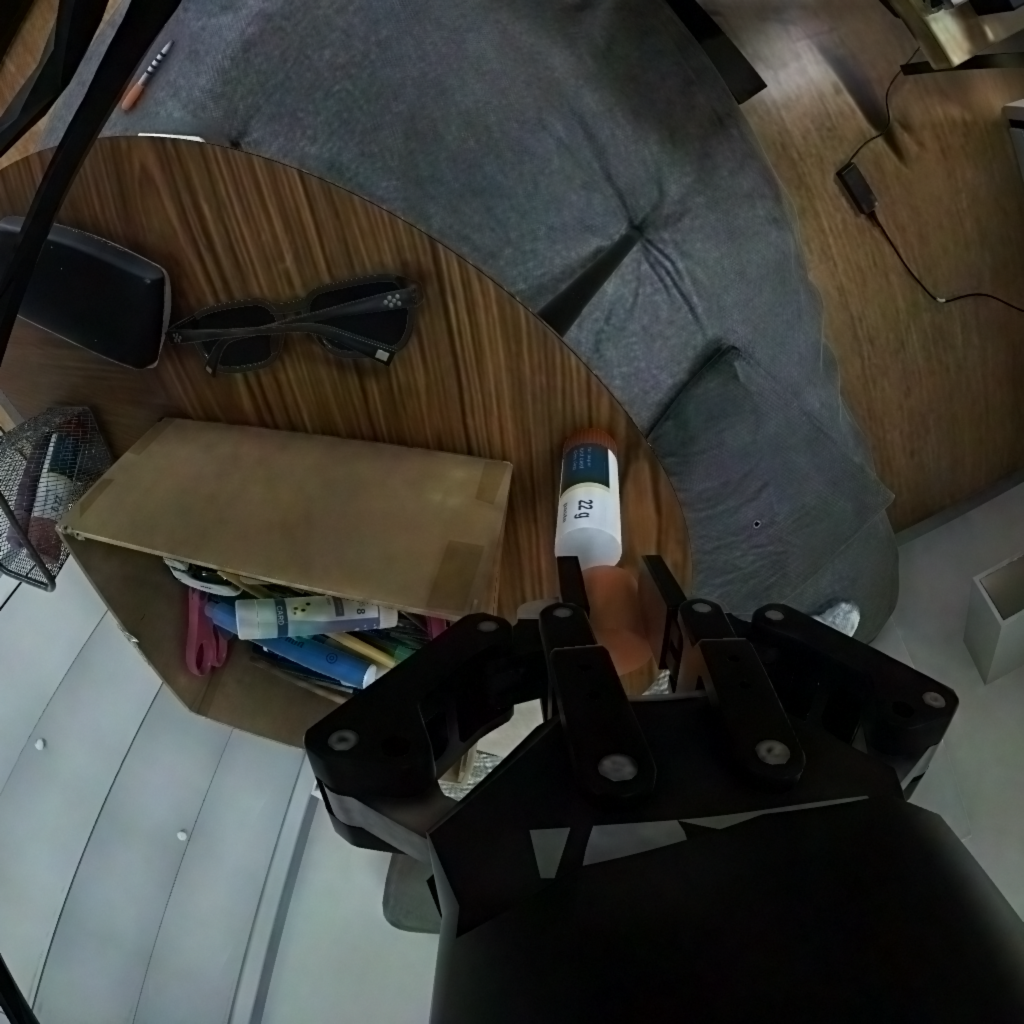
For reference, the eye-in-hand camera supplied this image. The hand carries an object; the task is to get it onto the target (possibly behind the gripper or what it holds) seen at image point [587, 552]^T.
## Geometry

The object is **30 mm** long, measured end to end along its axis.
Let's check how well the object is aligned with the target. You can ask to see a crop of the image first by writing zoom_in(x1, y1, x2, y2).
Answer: zoom_in(490, 460, 740, 710)
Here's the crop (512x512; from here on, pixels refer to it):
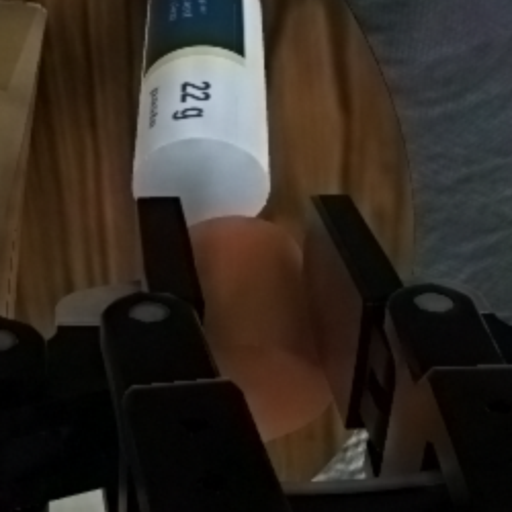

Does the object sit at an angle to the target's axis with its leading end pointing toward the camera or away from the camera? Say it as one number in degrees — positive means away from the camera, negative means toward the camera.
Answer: 6.4

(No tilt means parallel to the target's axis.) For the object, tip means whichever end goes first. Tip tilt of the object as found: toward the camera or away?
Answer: As found, the tip is tilted 6.4° away from the camera.

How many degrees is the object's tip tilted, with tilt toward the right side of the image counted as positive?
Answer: -7.0°

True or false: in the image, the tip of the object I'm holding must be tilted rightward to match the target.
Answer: True

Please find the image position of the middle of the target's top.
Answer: [200, 189]

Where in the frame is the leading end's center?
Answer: [227, 274]

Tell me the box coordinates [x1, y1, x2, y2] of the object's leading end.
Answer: [149, 214, 303, 328]

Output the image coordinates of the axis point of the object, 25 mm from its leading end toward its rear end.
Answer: [244, 378]

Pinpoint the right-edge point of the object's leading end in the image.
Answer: [303, 269]

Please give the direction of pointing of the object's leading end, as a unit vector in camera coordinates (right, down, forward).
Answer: [0.02, -0.55, 0.83]

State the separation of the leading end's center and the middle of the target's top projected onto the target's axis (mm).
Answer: 22.6 mm

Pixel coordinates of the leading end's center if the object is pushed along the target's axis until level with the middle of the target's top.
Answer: [227, 185]
